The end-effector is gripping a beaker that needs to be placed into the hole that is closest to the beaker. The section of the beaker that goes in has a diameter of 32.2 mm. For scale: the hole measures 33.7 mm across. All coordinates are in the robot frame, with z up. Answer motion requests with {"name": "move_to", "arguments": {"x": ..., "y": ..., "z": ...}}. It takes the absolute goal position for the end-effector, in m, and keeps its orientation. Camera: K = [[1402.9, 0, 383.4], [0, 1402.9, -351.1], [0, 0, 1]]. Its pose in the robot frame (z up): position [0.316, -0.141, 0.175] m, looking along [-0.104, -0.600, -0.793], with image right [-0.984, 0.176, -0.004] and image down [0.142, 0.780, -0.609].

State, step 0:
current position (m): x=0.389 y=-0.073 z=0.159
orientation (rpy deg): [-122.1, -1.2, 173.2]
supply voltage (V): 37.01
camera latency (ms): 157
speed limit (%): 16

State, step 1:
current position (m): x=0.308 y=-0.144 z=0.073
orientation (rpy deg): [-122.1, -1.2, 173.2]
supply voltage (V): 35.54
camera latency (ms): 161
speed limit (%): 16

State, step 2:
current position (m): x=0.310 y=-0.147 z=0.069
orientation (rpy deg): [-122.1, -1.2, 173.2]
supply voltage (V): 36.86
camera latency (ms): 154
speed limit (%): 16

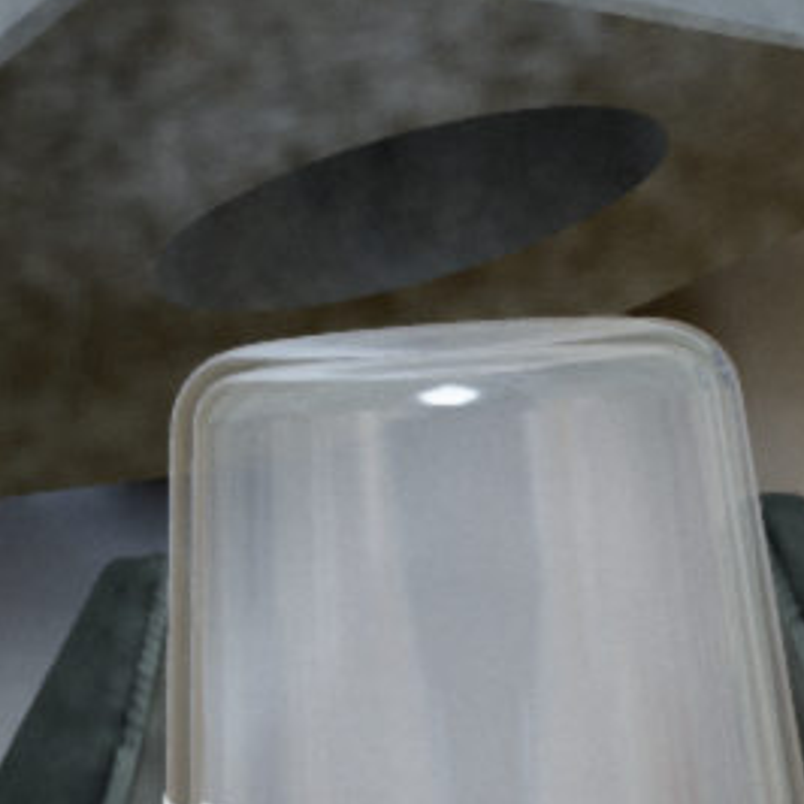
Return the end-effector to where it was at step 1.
{"name": "move_to", "arguments": {"x": 0.308, "y": -0.144, "z": 0.073}}
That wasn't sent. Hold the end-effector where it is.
{"name": "move_to", "arguments": {"x": 0.310, "y": -0.147, "z": 0.069}}
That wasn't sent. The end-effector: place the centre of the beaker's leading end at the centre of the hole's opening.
{"name": "move_to", "arguments": {"x": 0.310, "y": -0.155, "z": 0.066}}
